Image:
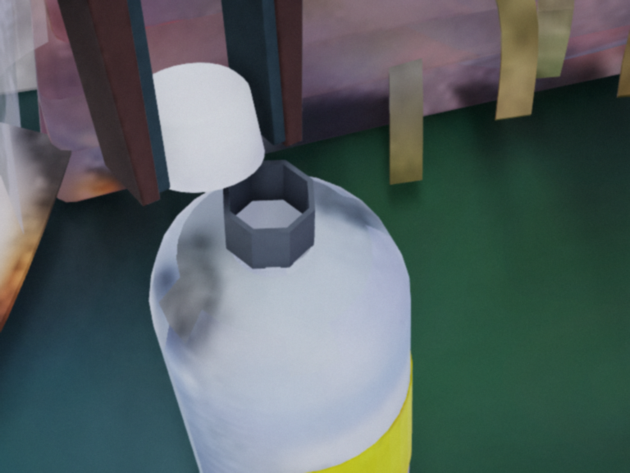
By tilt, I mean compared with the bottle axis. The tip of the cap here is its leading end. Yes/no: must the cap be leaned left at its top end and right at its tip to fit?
no
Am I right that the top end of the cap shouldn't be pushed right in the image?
No
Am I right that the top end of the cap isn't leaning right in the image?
Yes
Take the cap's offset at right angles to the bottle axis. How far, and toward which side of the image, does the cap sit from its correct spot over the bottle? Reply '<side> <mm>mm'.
left 14.6mm
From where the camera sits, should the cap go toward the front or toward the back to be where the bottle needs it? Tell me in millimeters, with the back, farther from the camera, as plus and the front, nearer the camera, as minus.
-5.6 mm
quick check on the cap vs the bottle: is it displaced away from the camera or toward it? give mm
away from the camera, 5.6 mm
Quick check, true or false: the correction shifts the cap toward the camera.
True
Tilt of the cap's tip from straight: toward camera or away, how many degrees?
Toward, 18°
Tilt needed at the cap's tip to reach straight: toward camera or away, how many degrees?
Away, 18°
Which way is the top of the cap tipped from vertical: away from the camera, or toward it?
away
